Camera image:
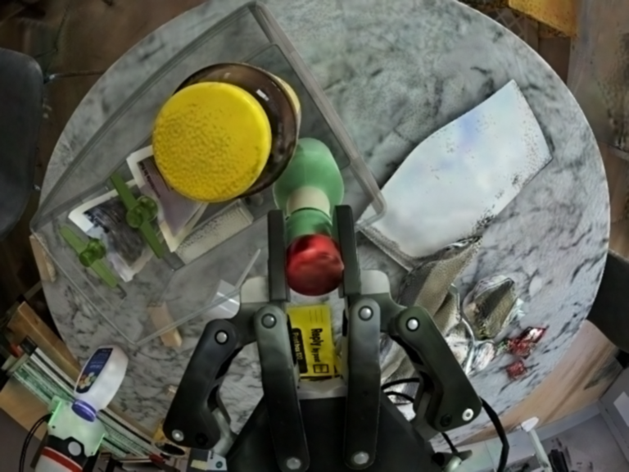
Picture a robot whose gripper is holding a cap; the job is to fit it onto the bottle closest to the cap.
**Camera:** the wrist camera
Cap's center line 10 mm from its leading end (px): x=314, y=272
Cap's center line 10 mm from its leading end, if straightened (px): x=313, y=269
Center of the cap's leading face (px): x=313, y=256
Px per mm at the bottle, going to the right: 2.3
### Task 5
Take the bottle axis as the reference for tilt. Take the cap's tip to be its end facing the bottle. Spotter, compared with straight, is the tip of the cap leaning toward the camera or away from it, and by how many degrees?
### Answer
Toward the camera, 10°
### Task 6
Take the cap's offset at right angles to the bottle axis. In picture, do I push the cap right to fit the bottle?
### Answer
No
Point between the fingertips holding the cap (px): x=310, y=214
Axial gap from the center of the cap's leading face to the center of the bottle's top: 3 mm
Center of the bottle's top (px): x=308, y=256
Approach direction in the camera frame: [-0.03, -0.46, 0.89]
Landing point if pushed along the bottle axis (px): x=313, y=252
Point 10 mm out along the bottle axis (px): x=308, y=269
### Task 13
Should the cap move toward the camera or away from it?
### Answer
away
